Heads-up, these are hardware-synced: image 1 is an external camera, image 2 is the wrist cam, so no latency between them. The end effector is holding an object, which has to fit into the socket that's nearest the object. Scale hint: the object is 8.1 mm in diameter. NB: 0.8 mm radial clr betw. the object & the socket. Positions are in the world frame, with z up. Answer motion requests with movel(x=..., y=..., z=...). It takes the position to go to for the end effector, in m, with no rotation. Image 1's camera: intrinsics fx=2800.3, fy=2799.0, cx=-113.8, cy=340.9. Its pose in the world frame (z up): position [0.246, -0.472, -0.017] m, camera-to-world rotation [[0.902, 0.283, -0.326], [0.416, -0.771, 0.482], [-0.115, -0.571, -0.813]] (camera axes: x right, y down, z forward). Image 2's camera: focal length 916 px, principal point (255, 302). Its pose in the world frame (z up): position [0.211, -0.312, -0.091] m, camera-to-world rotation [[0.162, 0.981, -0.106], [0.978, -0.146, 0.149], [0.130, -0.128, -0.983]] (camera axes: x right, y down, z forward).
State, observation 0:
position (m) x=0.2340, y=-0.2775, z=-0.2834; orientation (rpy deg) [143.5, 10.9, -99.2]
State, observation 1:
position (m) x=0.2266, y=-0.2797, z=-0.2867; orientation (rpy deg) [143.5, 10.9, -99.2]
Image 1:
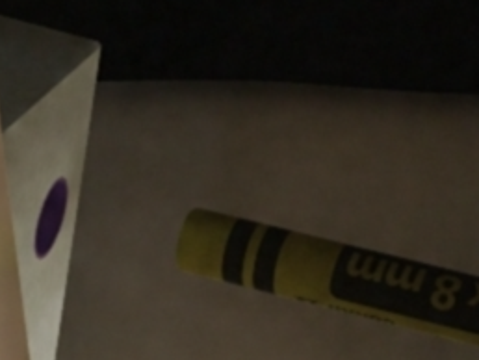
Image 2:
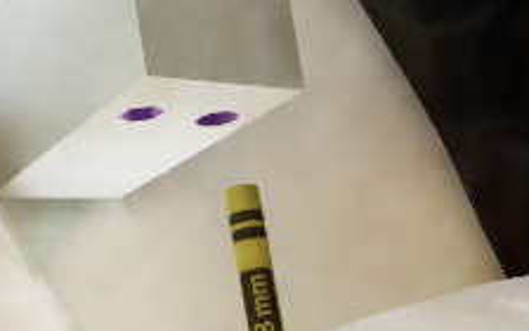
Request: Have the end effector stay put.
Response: movel(x=0.2266, y=-0.2797, z=-0.2867)
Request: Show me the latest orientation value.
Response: [143.5, 10.9, -99.2]
